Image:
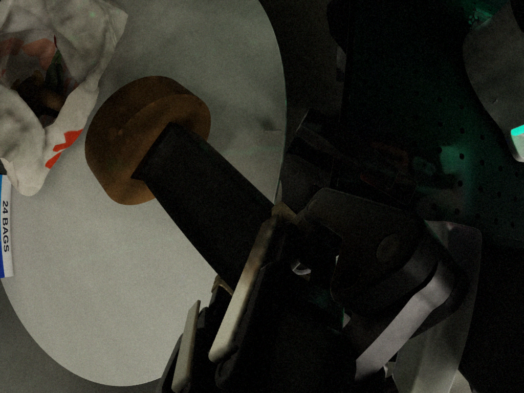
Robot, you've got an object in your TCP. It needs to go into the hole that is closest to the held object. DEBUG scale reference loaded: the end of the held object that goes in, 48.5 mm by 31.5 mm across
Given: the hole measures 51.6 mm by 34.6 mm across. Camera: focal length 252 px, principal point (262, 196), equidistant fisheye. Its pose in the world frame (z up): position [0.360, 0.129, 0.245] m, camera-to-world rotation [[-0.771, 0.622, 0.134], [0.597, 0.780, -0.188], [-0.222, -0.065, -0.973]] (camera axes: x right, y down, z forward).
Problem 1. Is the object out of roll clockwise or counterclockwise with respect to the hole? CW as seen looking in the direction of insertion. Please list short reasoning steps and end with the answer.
Across its leading end, its midline runs from (152, 174) to (184, 128)
Matched to the hole, that would run from (151, 174) to (186, 129)
So it's rolled about 4° counterclockwise
Final answer: Counterclockwise
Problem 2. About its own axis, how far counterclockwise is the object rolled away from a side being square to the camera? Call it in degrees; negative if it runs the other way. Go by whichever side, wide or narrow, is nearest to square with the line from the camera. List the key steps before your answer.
Across its leading end, its midline runs from (152, 174) to (184, 128)
Square to the camera, that would run from (146, 172) to (189, 132)
So it's rolled about 20° counterclockwise
Final answer: 20
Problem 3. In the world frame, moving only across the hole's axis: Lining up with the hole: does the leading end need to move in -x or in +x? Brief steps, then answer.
Move down in the image ≈ 4.8 mm, along [0.95, 0.19, 0.24]
Move away from the camera ≈ 0.0 mm, along [0.24, 0.05, -0.97]
x: 4.8 × 0.95 + 0.0 × 0.24 = 4.6 mm
Final answer: +x
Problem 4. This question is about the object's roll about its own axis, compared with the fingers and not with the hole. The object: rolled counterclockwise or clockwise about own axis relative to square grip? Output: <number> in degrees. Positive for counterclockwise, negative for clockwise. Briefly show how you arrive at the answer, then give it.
Across its leading end, its midline runs from (152, 174) to (184, 128)
Square in the fingers, that would run from (154, 175) to (182, 127)
So it's rolled about 6° clockwise
Final answer: -6
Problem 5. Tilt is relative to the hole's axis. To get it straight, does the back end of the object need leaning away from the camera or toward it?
Away from the camera
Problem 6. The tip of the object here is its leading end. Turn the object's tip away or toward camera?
toward
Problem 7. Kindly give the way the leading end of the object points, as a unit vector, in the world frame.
[0.17, -0.98, -0.11]
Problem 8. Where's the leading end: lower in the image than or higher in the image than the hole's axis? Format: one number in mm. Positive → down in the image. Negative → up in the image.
-4.8
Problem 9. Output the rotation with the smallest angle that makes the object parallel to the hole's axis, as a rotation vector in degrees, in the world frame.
[-6, -1, 2]
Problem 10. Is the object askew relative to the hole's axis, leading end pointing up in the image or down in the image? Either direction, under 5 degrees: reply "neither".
neither
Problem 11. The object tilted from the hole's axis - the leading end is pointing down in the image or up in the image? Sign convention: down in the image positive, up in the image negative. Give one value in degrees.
-3
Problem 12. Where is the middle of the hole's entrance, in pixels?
(162, 154)
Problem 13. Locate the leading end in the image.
(167, 152)
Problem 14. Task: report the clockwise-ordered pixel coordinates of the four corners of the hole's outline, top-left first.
(169, 120), (192, 134), (156, 183), (129, 178)
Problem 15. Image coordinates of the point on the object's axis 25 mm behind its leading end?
(185, 171)
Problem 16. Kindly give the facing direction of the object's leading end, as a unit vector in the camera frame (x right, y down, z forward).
[-0.69, -0.65, 0.31]
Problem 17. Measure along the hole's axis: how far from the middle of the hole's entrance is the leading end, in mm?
2.1 mm
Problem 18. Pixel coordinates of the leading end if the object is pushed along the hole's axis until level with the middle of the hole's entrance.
(166, 150)
